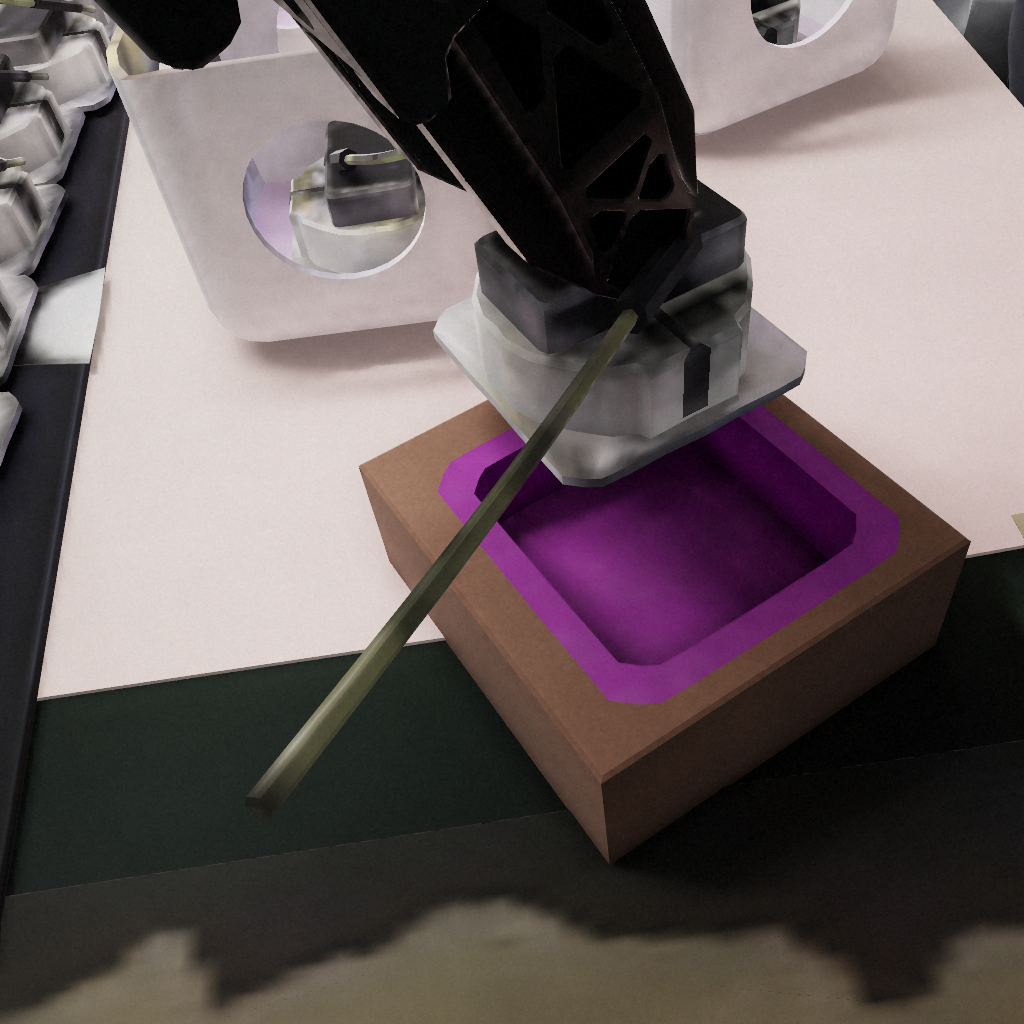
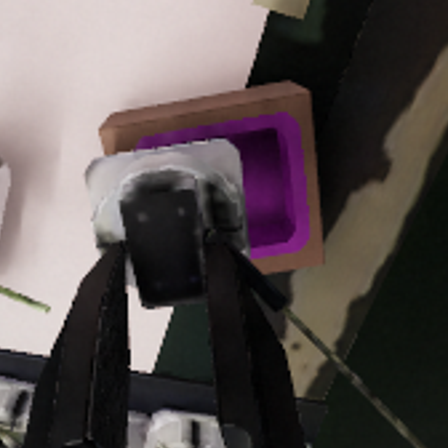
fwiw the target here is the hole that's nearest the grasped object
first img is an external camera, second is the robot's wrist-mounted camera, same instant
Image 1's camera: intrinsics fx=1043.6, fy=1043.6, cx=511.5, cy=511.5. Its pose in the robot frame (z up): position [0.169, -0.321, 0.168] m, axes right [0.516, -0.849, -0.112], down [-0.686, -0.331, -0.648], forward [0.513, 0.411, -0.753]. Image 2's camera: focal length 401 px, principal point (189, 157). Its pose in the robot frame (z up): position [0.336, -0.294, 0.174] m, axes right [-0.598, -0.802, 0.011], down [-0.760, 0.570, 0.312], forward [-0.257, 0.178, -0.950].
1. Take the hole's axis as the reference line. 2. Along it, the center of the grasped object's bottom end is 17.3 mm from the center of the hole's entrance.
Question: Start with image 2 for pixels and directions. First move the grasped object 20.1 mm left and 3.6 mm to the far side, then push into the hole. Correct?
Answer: No. That move goes the wrong way. Move the grasped object 20.1 mm right and 3.6 mm to the far side. Then slide it straight in.
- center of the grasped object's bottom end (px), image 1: (613, 355)
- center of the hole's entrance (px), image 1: (658, 503)
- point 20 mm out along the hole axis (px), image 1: (657, 421)
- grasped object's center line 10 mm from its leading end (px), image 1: (612, 309)
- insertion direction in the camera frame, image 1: [0.11, 0.65, 0.75]
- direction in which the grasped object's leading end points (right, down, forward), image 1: [0.10, 0.65, 0.75]
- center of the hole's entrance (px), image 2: (224, 197)
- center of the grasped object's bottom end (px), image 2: (170, 212)
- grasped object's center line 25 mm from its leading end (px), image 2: (168, 250)
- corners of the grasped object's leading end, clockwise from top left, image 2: (81, 157), (236, 135), (251, 262), (111, 281)
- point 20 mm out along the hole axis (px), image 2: (230, 220)
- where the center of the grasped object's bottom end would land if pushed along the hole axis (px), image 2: (172, 192)
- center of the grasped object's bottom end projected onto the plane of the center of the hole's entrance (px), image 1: (617, 426)

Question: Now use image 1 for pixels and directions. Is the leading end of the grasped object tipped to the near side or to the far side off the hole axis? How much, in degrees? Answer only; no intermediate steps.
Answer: 0 degrees
